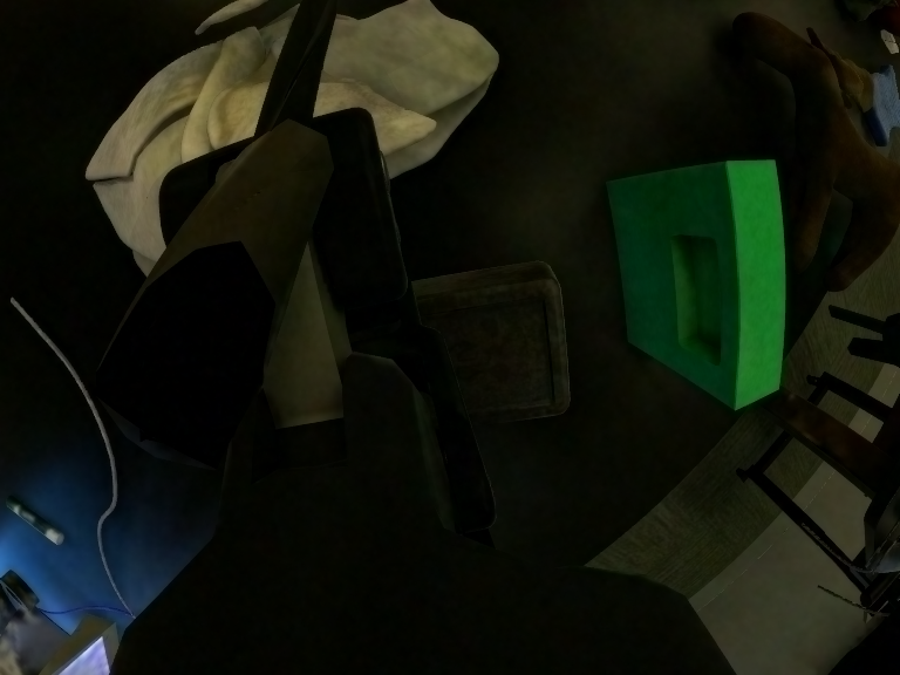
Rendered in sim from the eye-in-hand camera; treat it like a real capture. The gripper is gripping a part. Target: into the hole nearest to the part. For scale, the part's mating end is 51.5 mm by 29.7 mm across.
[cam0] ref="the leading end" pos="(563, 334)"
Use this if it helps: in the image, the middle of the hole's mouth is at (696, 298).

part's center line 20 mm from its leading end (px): (508, 342)
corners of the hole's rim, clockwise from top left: (669, 233), (716, 237), (720, 368), (678, 345)
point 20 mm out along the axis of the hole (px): (660, 307)
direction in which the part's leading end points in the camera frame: [0.97, -0.14, -0.18]
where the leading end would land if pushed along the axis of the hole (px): (704, 296)
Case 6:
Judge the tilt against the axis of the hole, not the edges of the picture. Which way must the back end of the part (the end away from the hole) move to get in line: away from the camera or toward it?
Toward it
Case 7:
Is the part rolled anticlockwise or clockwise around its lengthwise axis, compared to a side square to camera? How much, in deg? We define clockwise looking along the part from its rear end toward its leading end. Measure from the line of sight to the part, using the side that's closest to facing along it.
clockwise, 23.5 degrees
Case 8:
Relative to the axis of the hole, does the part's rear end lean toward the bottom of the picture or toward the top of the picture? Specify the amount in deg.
up, 6.1 degrees
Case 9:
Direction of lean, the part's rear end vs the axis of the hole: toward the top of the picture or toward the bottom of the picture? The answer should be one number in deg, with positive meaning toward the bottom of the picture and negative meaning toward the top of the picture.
-6.1
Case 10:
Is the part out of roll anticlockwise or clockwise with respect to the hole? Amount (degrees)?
clockwise, 4.6 degrees
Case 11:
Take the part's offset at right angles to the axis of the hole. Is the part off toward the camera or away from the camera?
toward the camera
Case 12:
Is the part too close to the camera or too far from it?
Too close
